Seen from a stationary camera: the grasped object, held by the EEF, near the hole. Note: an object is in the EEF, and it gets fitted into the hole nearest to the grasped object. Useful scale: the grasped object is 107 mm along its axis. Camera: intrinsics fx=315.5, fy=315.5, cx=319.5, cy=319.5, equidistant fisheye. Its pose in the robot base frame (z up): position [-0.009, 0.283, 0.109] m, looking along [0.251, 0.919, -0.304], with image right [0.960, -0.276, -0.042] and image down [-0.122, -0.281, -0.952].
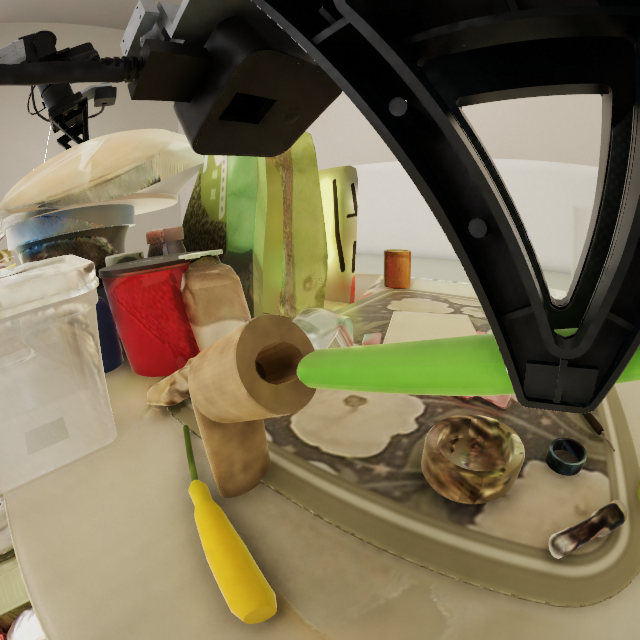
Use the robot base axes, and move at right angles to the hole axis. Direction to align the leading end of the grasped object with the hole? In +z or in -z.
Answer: +z
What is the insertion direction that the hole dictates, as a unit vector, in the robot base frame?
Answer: [-0.52, 0.70, -0.48]
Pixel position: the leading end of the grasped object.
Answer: (311, 368)
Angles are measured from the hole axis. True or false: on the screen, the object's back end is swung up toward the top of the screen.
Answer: False
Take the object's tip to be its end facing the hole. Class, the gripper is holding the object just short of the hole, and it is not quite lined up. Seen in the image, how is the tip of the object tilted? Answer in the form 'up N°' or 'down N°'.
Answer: up 13°
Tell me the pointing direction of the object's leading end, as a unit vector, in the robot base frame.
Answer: [-0.55, 0.79, -0.27]
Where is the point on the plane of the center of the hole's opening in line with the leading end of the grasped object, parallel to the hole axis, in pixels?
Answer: (294, 373)
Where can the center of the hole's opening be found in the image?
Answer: (281, 362)
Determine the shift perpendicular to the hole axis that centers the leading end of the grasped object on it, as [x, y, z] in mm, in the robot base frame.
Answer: [-3.7, 0.1, 4.2]
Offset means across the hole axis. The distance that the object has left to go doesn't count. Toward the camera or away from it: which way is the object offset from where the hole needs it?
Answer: Away
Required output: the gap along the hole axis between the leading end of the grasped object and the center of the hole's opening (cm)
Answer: 0.77 cm
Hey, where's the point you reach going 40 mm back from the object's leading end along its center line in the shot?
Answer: (450, 365)
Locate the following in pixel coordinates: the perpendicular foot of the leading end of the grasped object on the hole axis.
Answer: (297, 356)
